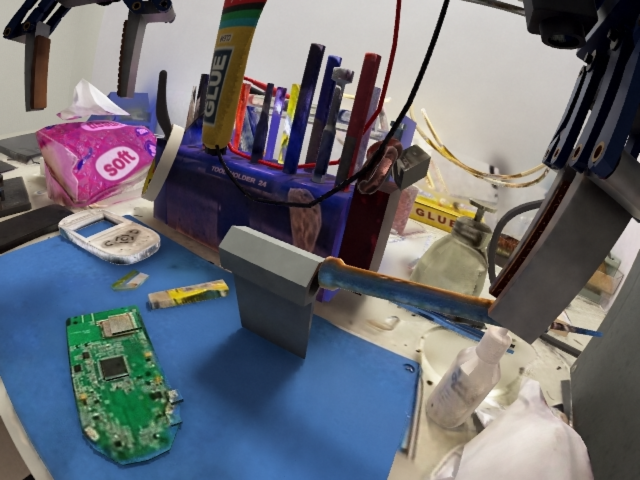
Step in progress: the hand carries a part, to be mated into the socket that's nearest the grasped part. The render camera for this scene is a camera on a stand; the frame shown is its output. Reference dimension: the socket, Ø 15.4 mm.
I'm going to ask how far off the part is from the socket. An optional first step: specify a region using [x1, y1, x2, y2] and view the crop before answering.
[250, 200, 440, 390]
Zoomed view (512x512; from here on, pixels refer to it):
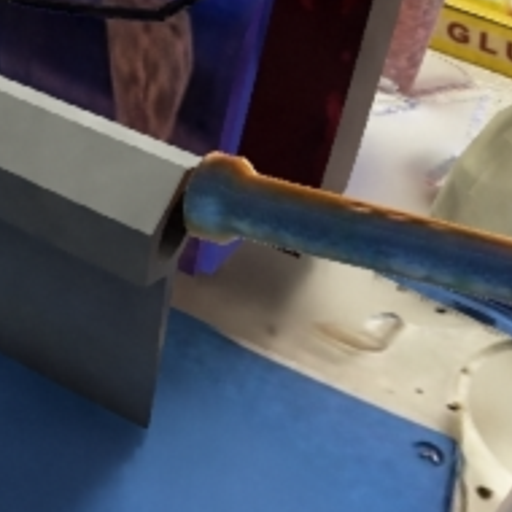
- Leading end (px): (199, 193)
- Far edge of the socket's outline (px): (189, 227)
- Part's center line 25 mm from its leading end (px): (337, 228)
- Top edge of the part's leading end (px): (212, 151)
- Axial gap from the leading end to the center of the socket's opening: 2.3 mm
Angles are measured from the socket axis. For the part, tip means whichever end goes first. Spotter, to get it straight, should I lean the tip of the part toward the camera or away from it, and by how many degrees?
Toward the camera, 12°
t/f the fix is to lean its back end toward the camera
false
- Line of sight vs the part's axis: 64 degrees
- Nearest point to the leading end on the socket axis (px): (190, 228)
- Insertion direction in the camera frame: [-0.89, -0.34, 0.30]
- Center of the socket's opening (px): (178, 223)
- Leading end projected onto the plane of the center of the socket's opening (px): (187, 188)
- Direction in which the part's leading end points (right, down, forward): [-0.86, -0.18, 0.47]
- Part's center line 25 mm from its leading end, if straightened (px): (336, 248)
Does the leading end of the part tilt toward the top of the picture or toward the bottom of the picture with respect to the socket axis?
Down
